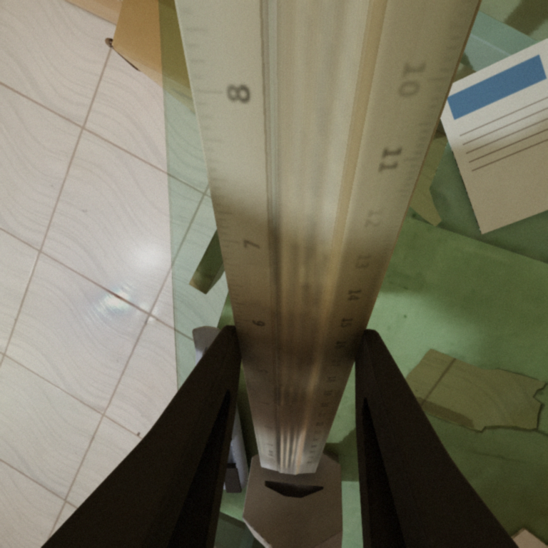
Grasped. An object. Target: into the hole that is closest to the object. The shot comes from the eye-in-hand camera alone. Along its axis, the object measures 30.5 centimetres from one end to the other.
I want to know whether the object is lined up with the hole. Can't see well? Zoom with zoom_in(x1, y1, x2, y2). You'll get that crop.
zoom_in(190, 330, 380, 520)
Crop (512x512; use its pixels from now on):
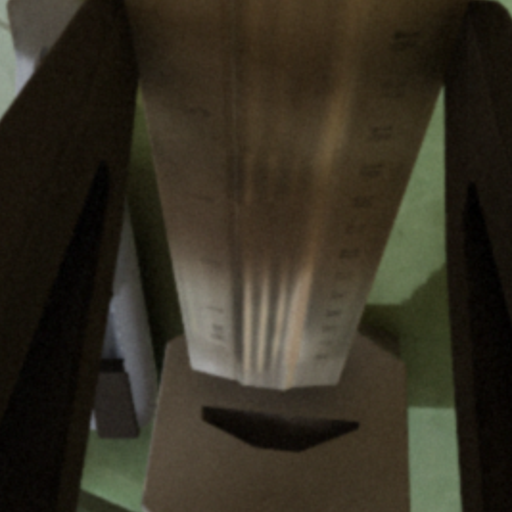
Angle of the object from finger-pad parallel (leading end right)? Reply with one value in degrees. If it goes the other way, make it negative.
-1
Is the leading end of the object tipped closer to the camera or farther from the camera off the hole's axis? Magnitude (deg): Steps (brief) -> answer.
If it were straight, the object would be seen about 19° from end-on
It's seen about 11° from end-on
Its tail end leans 19 - 11 = 8° closer to the camera, so its leading end points farther from the camera
=> 8° farther
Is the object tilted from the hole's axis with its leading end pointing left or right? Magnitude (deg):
4° left
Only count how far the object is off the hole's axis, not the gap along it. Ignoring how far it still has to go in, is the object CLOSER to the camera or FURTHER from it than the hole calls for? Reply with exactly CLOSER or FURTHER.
FURTHER
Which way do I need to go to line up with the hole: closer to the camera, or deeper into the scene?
Closer to the camera.
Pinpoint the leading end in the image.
(263, 379)
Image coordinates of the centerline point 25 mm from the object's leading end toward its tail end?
(265, 350)
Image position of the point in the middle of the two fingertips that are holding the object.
(289, 27)
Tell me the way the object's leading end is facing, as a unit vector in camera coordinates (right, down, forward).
[0.02, 0.67, 0.74]
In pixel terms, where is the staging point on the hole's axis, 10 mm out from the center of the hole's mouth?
(274, 416)
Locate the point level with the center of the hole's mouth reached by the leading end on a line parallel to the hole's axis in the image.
(270, 405)
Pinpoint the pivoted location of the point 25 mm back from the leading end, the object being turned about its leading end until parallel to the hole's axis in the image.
(252, 333)
